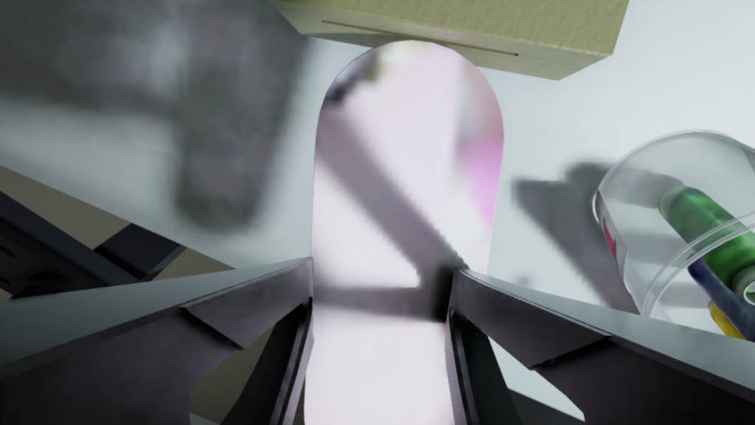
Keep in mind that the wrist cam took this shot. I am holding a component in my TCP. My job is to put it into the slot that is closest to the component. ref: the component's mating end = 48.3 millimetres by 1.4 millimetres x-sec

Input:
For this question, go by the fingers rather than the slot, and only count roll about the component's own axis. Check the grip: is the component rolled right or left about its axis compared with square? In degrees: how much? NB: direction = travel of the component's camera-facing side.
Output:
4° left
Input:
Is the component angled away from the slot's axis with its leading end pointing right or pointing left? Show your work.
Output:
Leading end at (416, 40)
50 mm back along its center line: (399, 239)
If it were straight, that would be at (377, 235)
The difference has a component of 22.0 px right
At about 3.69 px/mm, that's 22.0 / 3.69 = 6.0 mm
Its rear end leans asin(6.0 / 50) = 7° that way, so its leading end points left
Answer: Left
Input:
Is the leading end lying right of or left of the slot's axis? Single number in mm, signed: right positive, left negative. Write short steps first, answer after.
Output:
Leading end at (416, 40), slot at (416, 37)
Gap along the axis ≈ 0.6 mm
Pushed straight in, it lands at (417, 37)
Its miss has a component of 0.6 px right
Scale that way ≈ 4.12 px/mm
Offset = 0.6 / 4.12 = 0.1 mm
Answer: 0.1
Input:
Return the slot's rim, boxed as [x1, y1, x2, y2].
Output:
[319, 21, 518, 54]
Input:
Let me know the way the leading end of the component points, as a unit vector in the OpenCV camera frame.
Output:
[0.07, -0.98, -0.18]
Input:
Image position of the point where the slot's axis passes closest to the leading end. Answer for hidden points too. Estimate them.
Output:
(416, 40)
